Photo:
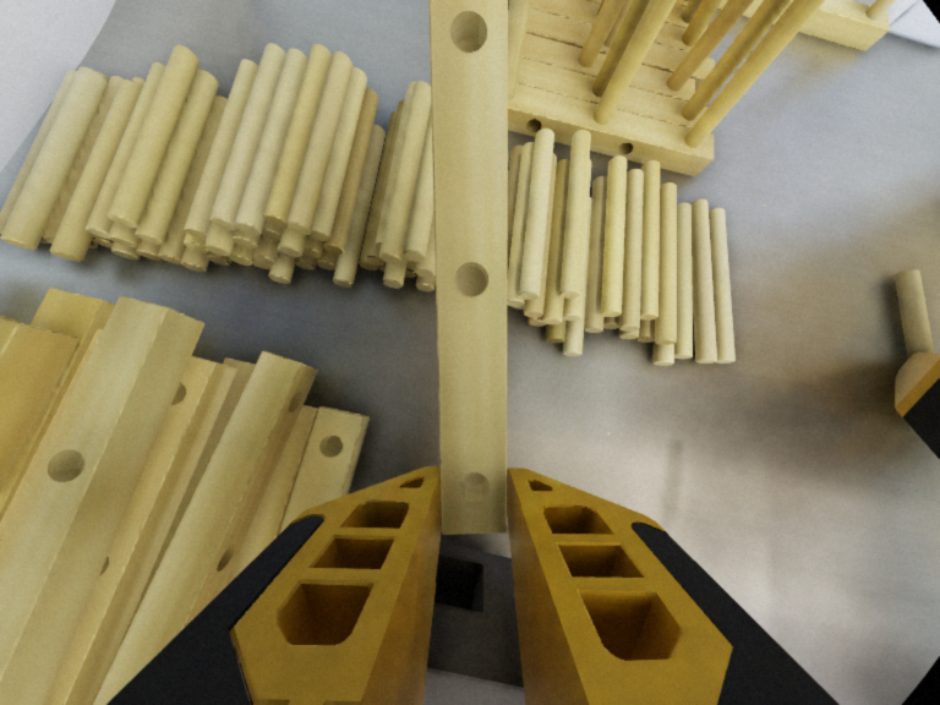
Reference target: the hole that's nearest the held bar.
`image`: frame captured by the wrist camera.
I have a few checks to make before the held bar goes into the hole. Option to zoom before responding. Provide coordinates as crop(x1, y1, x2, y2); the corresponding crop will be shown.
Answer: crop(290, 300, 680, 690)
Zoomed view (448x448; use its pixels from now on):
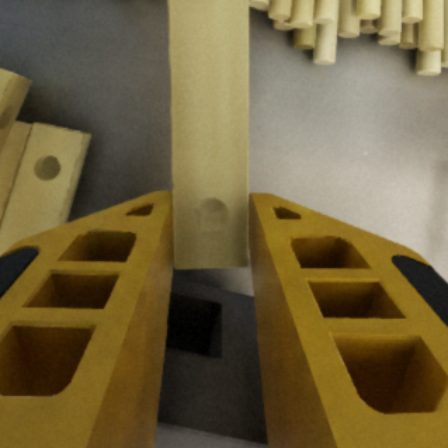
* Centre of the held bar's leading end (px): (210, 251)
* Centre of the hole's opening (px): (187, 321)
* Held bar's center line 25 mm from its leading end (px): (209, 155)
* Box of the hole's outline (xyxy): [147, 289, 221, 359]
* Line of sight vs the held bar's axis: 56 deg
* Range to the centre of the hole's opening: 12.2 cm
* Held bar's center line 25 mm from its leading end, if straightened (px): (237, 168)
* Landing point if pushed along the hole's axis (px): (190, 312)
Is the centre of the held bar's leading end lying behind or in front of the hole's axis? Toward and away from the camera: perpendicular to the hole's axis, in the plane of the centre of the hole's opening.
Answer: Behind
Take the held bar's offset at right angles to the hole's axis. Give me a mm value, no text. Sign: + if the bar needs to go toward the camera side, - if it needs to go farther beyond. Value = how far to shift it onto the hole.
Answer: 3
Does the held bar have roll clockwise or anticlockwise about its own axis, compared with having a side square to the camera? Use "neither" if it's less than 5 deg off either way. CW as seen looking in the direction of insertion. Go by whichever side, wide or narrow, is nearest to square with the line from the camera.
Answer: neither
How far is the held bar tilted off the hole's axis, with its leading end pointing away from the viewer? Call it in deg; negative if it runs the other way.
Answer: -8
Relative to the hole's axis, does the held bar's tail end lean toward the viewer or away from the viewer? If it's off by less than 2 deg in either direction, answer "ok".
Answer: Away
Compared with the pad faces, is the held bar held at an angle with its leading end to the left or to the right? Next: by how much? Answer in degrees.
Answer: 1 deg right
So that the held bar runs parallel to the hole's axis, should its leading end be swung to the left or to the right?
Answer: Left
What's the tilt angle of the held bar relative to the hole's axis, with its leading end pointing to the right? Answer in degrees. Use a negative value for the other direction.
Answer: 17
